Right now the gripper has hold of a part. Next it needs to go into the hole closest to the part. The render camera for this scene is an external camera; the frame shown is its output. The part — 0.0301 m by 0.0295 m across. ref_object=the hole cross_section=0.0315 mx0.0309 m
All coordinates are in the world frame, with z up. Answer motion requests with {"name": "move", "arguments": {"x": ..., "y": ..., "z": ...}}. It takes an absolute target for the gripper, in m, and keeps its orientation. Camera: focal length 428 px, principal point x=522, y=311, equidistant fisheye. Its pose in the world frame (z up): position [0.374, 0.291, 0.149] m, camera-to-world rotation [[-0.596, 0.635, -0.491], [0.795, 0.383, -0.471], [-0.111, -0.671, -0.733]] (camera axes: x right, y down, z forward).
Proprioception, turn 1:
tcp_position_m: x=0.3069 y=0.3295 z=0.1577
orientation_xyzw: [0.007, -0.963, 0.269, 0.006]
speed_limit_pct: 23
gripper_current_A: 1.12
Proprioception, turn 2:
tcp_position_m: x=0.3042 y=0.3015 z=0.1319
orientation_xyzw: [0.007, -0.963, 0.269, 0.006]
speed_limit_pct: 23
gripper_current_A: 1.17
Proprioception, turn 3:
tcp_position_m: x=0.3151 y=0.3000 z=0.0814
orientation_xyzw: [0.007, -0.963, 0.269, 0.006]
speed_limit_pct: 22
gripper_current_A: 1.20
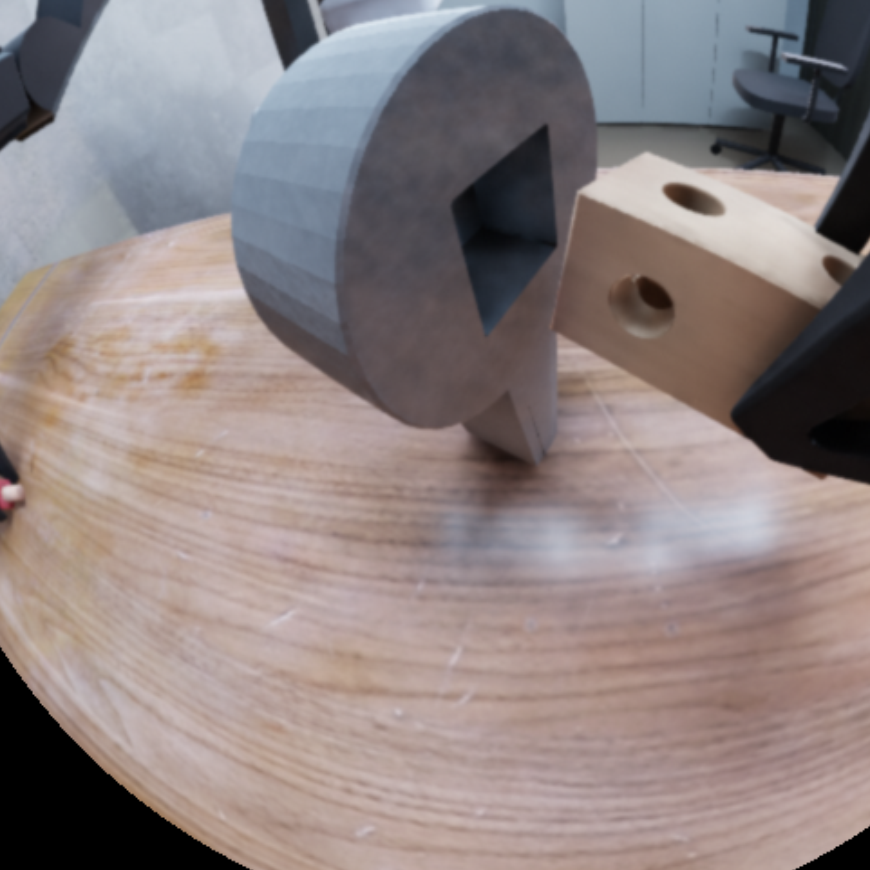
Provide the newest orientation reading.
[0.007, -0.963, 0.269, 0.006]
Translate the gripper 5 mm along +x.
{"name": "move", "arguments": {"x": 0.3201, "y": 0.3000, "z": 0.0814}}
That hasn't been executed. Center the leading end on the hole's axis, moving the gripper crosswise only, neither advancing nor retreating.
{"name": "move", "arguments": {"x": 0.3234, "y": 0.3010, "z": 0.0850}}
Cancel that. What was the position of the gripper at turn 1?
x=0.3069 y=0.3295 z=0.1577
